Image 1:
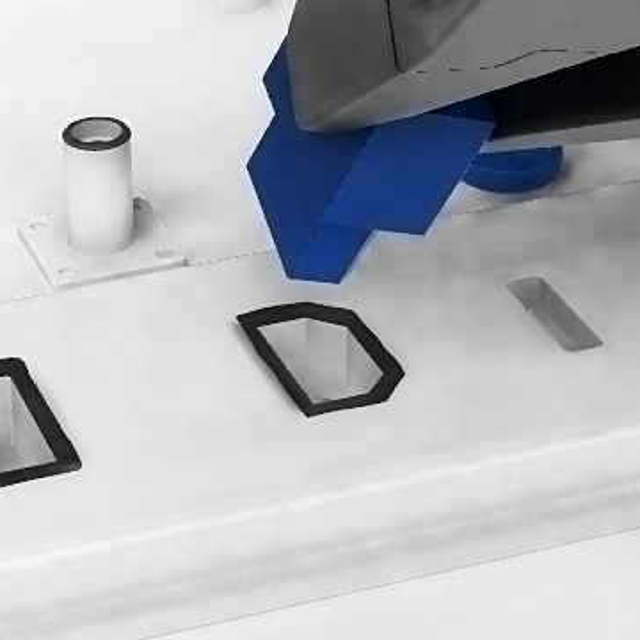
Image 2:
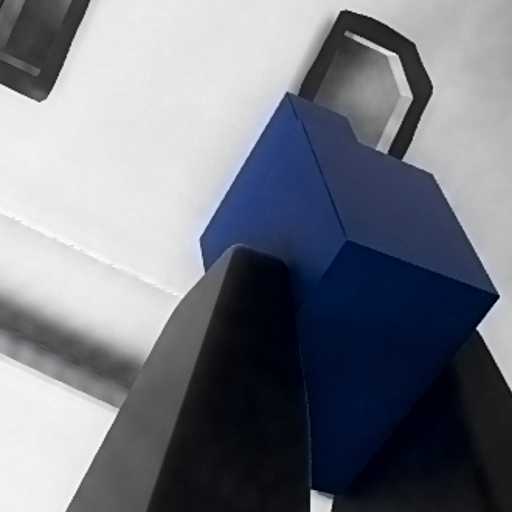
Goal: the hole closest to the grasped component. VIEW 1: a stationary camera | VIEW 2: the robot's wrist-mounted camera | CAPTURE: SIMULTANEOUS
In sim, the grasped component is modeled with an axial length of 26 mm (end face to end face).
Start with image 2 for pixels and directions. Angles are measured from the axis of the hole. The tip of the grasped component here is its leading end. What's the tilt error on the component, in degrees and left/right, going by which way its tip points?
9° left
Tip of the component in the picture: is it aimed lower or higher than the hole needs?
higher
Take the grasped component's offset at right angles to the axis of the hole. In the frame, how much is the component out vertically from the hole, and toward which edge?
3.9 mm, toward the bottom edge
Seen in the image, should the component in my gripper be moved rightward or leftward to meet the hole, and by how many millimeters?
Rightward, 8.1 mm
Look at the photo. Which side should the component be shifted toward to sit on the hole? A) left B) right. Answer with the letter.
B
